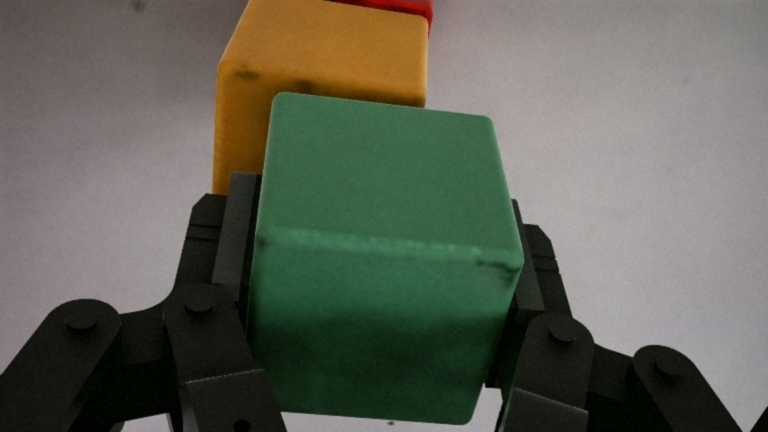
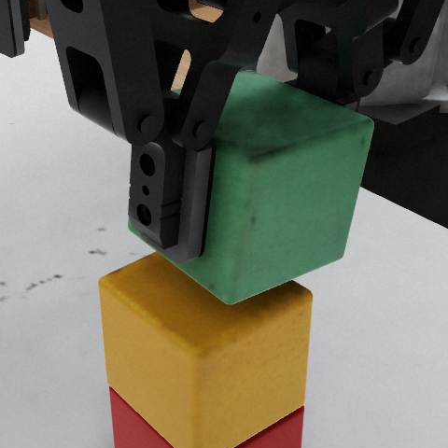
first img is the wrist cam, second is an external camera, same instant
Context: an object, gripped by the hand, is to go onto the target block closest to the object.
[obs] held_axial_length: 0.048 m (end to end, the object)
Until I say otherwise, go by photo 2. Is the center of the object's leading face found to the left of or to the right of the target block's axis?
Right
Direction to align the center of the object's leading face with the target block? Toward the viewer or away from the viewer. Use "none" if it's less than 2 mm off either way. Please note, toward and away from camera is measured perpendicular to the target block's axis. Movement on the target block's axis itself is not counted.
Toward
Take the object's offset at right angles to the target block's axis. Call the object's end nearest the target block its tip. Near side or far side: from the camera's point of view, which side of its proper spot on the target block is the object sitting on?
Far side
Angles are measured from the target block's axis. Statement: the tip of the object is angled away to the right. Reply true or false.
false
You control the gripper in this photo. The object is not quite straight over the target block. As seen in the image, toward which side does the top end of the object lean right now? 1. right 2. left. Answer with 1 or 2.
1
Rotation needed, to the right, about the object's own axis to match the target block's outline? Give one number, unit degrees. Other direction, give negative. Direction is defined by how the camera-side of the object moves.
1
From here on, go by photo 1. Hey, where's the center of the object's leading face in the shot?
[369, 188]
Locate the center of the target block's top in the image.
[311, 169]
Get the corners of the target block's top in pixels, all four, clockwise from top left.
[216, 64], [425, 97], [394, 261], [209, 234]
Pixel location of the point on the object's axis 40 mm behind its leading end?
[373, 312]
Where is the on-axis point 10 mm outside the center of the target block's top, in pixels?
[306, 193]
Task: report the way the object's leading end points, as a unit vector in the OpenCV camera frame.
[-0.03, -0.62, 0.78]
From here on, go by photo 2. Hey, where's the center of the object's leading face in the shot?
[230, 245]
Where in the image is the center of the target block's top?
[200, 283]
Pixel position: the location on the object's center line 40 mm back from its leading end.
[247, 131]
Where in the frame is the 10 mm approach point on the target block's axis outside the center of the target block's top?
[200, 256]
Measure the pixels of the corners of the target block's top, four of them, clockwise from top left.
[95, 276], [204, 225], [315, 290], [195, 355]
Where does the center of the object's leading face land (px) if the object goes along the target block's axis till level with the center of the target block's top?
[230, 263]
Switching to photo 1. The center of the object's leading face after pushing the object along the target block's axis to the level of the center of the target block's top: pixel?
[371, 172]
